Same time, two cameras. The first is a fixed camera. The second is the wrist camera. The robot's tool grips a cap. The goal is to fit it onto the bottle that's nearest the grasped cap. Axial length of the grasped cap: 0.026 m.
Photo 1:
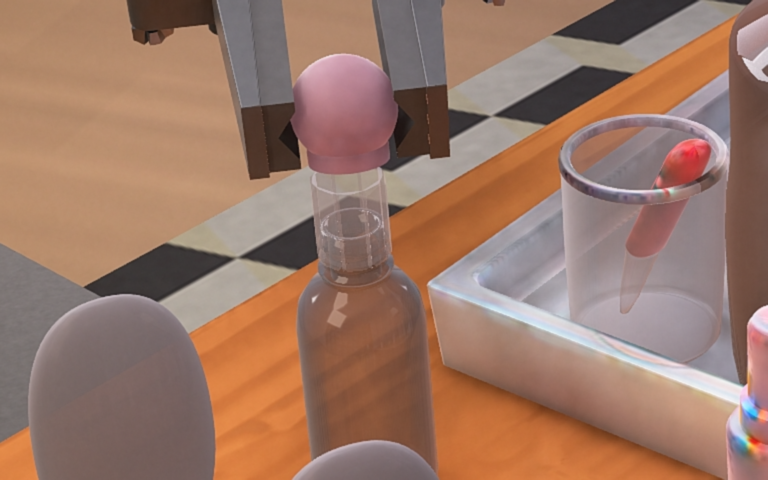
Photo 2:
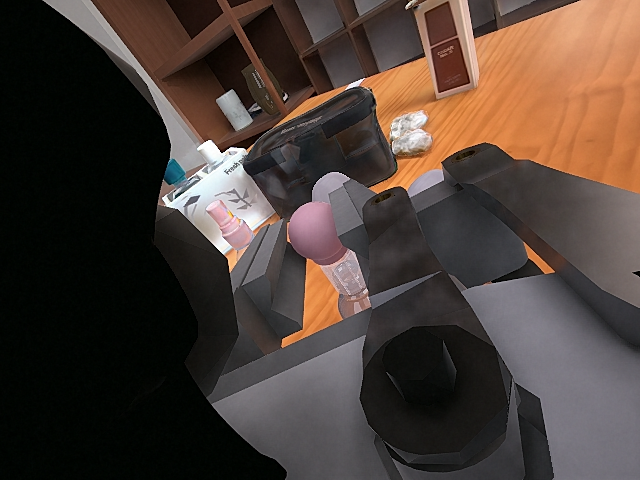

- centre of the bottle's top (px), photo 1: (347, 176)
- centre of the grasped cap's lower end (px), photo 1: (349, 161)
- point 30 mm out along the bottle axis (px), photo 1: (336, 62)
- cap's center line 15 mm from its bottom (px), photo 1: (342, 100)
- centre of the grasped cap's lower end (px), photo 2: (329, 248)
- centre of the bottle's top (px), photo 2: (334, 253)
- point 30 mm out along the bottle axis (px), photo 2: (303, 204)
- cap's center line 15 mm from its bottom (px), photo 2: (315, 228)
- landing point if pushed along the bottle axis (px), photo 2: (333, 254)
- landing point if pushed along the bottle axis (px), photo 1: (350, 176)
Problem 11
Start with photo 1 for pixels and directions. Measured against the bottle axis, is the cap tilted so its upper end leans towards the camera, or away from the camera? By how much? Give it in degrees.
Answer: 10° away
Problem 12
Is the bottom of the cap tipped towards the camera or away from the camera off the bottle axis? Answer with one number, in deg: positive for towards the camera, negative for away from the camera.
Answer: +10
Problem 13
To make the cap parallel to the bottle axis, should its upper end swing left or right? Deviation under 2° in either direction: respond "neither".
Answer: neither
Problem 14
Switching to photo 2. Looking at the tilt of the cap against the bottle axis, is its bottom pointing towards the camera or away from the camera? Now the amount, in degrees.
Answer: 10° away
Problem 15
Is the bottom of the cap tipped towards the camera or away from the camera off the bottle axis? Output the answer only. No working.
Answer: away
